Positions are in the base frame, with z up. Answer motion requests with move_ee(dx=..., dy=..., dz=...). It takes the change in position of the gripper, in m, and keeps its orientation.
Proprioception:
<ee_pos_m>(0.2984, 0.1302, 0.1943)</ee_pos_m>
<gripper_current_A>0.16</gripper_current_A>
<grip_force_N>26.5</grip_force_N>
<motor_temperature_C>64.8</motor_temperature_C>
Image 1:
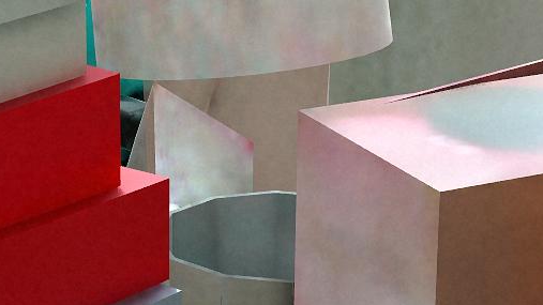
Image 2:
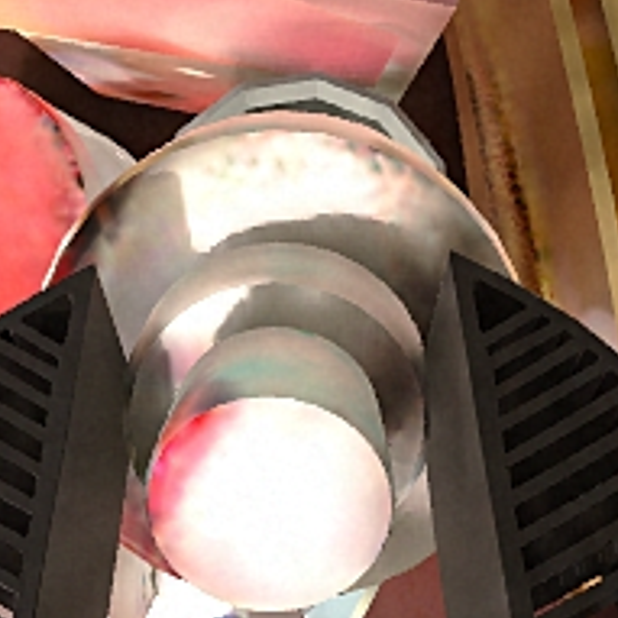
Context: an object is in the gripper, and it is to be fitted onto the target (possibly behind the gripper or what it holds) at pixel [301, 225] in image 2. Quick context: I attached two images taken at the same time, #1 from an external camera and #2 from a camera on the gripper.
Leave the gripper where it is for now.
move_ee(dx=0.0000, dy=0.0000, dz=0.0000)
